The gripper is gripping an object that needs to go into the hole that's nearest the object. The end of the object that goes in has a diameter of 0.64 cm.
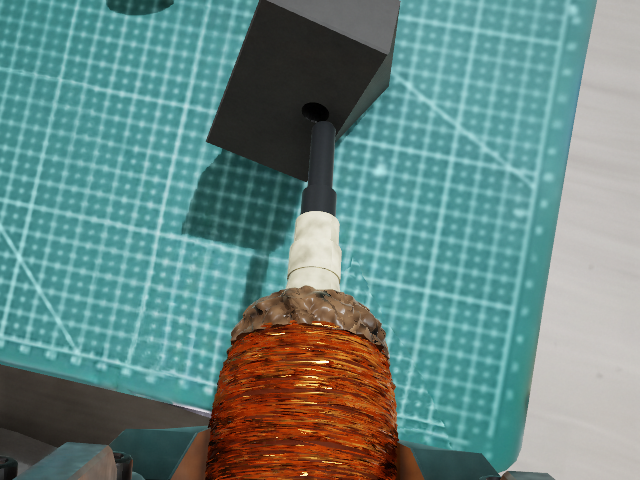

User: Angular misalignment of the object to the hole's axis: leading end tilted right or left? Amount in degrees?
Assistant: 8° left

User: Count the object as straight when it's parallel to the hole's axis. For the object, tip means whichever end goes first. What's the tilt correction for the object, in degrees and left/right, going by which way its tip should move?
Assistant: 8° right

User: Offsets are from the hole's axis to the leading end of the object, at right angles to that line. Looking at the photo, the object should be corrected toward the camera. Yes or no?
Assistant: Yes

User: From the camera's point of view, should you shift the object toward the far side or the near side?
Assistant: The near side

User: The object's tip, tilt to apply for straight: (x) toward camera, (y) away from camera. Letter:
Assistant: x

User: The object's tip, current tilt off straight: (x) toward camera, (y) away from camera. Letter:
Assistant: y

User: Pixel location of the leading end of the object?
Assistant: [323, 127]

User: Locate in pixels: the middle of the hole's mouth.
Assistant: [315, 112]

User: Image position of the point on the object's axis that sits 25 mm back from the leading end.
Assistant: [318, 201]

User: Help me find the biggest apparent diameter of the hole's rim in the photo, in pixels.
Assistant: 28

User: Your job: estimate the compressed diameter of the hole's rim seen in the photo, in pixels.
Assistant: 19

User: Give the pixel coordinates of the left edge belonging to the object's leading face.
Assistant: [312, 125]

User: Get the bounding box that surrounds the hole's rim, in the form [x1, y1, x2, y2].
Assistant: [301, 102, 329, 122]

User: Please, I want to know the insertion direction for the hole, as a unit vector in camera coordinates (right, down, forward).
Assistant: [0.20, -0.81, 0.55]

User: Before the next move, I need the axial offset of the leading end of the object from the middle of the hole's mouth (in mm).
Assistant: 2.4

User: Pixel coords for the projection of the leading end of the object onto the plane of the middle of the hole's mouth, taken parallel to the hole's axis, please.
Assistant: [325, 121]

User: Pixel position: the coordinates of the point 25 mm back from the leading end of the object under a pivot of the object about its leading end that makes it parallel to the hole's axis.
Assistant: [304, 199]

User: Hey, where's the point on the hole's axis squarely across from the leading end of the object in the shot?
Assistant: [313, 119]
